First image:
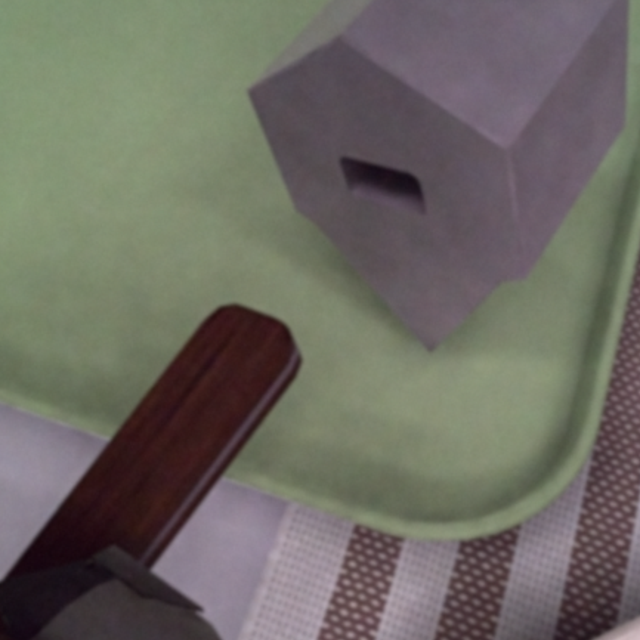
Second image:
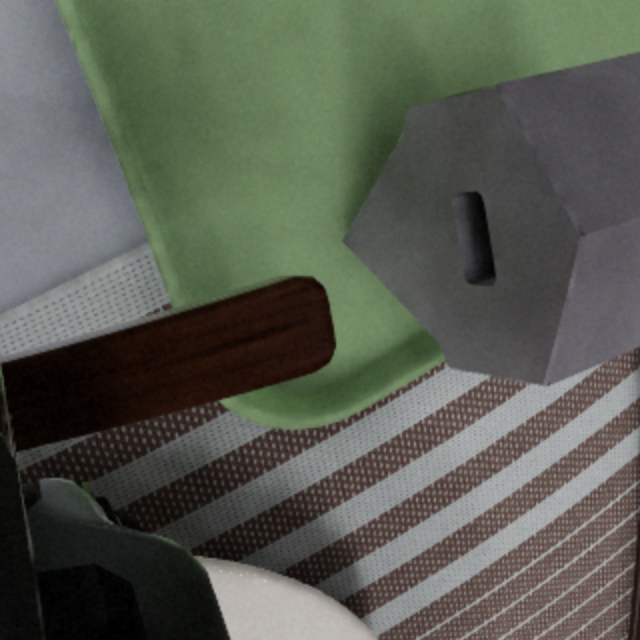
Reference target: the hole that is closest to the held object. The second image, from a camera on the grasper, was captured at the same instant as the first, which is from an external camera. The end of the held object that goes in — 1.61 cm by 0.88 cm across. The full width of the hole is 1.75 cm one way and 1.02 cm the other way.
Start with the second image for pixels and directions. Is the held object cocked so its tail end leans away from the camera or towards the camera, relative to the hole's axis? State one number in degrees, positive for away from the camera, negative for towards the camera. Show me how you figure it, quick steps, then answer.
If it were straight, the held object would be seen about 64° from end-on
It's seen about 64° from end-on
Its tail end leans 64 - 64 = 0°
Answer: 0
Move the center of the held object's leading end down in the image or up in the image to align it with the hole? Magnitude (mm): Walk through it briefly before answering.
Leading end at (322, 315), hole at (473, 238)
Gap along the axis ≈ 37.8 mm
Pushed straight in, it lands at (498, 262)
Its miss has a component of 29.9 px down in the image
Scale that way ≈ 5.51 px/mm
Offset = 29.9 / 5.51 = 5.4 mm
Answer: up, 5.4 mm
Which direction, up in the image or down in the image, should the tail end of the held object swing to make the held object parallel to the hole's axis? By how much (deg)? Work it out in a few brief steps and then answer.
Leading end at (322, 315)
50 mm back along its center line: (31, 397)
If it were straight, that would be at (29, 390)
The difference has a component of 6.9 px down in the image
At about 6.55 px/mm, that's 6.9 / 6.55 = 1.1 mm
Its tail end leans asin(1.1 / 50) = 1° that way, so its leading end points up in the image
Answer: up, 1°
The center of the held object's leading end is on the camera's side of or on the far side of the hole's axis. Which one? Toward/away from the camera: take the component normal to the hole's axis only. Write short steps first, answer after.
The second image: leading end at (322, 315), hole at (473, 238)
The first image: leading end at (267, 324), hole at (382, 185)
Let g be the gap along the axis, d the offset away from the second image's camera, and s the offset downward in the second image
s ≈ 5.4 mm
In the second image it looks 27.3 mm out along the axis: 0.81 g + 0.58 d - 0.01 s = 27.3
In the first image it looks -0.7 mm across the axis (right is positive): 0.74 d + 0.67 s = -0.7
Solving: g = 37.9 mm, d = -5.8 mm
Answer: camera's side
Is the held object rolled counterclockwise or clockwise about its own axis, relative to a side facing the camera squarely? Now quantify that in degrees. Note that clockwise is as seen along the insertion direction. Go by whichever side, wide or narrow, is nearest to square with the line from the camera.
clockwise, 12°
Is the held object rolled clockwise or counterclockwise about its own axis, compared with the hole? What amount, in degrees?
0°
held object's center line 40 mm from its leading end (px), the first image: (103, 543)
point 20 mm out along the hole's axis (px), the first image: (321, 264)
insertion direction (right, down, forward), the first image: [0.55, -0.75, 0.36]
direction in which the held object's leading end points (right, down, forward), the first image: [0.54, -0.76, 0.37]
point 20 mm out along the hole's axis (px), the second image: (386, 264)
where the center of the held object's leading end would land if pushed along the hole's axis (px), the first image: (395, 162)
